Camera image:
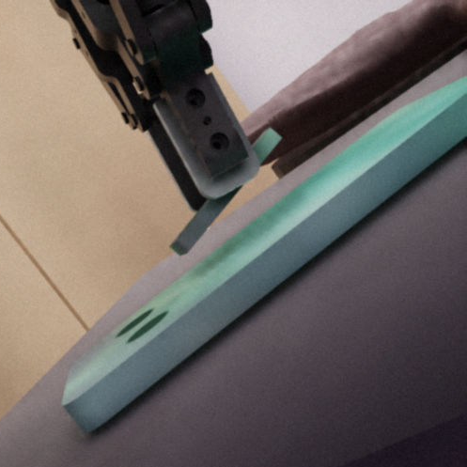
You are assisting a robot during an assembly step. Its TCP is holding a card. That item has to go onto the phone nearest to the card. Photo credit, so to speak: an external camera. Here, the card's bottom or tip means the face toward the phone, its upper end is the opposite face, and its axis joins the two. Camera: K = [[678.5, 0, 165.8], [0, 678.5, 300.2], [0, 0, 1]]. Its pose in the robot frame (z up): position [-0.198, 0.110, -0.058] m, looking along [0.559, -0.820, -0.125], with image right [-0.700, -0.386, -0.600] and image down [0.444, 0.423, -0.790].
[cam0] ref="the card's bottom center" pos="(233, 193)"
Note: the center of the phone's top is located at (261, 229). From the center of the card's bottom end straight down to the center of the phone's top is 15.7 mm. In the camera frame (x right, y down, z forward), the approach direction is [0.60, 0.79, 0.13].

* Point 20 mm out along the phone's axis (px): (228, 184)
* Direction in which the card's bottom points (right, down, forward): [0.77, 0.64, 0.08]
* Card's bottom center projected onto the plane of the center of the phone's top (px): (258, 227)
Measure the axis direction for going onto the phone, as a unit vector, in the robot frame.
[0.00, 0.00, -1.00]
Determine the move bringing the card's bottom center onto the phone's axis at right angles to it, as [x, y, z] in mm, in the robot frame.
[-4.4, 8.7, 0.0]
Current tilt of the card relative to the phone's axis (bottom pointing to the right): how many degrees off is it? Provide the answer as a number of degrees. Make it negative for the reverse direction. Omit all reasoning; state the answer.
13
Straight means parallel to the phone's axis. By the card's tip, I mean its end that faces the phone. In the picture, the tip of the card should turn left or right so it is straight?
left
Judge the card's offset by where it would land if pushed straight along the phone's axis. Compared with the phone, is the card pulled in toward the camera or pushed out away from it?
Pushed out
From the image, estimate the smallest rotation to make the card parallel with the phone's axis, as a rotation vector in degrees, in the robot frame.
[5, -12, 0]
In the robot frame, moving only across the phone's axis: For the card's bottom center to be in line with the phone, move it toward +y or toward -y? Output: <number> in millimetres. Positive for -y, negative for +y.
-8.7
